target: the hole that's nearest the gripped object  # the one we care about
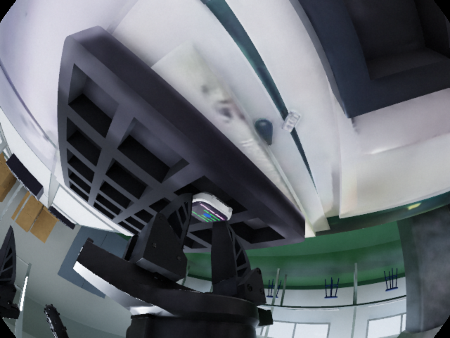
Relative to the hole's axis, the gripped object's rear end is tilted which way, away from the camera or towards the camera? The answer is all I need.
away

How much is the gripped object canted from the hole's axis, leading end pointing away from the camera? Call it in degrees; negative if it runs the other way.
-5

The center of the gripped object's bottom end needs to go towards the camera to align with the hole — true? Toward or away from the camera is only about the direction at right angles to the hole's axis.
no

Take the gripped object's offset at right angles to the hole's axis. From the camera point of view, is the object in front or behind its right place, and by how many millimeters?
In front, 3.5 mm

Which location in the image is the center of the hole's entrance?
[209, 201]

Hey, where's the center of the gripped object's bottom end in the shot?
[208, 202]

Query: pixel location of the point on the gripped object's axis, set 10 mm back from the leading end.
[204, 212]

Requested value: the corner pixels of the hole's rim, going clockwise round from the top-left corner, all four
[172, 192], [204, 175], [248, 210], [212, 219]

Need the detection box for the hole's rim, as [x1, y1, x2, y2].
[172, 175, 248, 219]

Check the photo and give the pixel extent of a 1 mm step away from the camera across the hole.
0.5

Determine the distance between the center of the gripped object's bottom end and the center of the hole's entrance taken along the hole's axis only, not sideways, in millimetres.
3.9

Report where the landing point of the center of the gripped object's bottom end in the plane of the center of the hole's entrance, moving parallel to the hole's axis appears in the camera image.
[209, 199]

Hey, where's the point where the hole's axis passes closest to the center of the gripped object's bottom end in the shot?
[207, 204]

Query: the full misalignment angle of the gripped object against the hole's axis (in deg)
6
